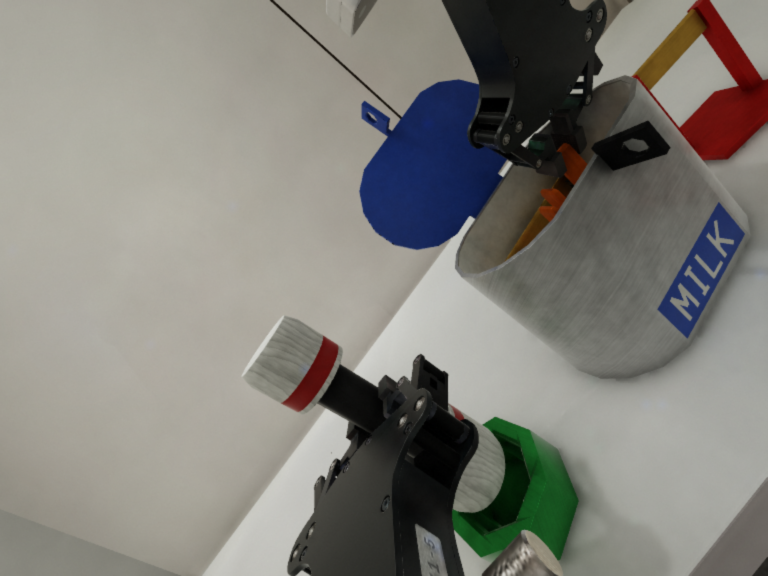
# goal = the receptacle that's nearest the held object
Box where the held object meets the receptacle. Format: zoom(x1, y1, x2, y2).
zoom(230, 196, 610, 576)
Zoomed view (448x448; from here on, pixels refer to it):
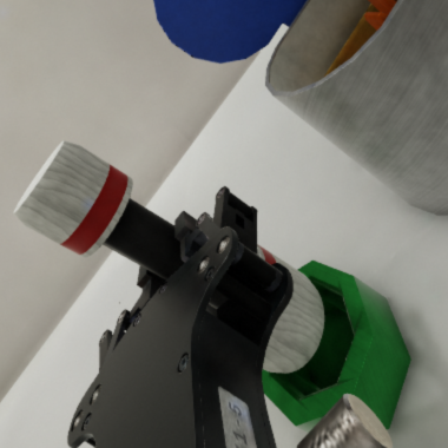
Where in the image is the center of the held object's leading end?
[288, 321]
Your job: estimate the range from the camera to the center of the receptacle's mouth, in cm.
24.8 cm
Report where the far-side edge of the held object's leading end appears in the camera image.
[261, 305]
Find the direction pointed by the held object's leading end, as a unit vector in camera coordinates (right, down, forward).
[0.78, 0.57, 0.27]
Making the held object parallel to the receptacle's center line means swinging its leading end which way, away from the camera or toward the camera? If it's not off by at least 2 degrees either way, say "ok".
ok
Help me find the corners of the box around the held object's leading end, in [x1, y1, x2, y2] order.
[256, 276, 325, 373]
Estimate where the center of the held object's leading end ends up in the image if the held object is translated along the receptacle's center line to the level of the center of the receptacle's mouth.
[300, 329]
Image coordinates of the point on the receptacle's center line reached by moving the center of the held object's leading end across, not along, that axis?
[292, 324]
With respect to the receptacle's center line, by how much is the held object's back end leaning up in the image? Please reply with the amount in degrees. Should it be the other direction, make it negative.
0
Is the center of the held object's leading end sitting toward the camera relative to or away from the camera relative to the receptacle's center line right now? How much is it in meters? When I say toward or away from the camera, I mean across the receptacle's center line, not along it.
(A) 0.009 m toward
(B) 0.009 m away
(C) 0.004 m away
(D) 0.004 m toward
C
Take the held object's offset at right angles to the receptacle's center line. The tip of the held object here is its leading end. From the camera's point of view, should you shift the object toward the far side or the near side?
The near side
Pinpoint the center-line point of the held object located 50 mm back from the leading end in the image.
[219, 281]
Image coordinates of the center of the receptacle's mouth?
[304, 332]
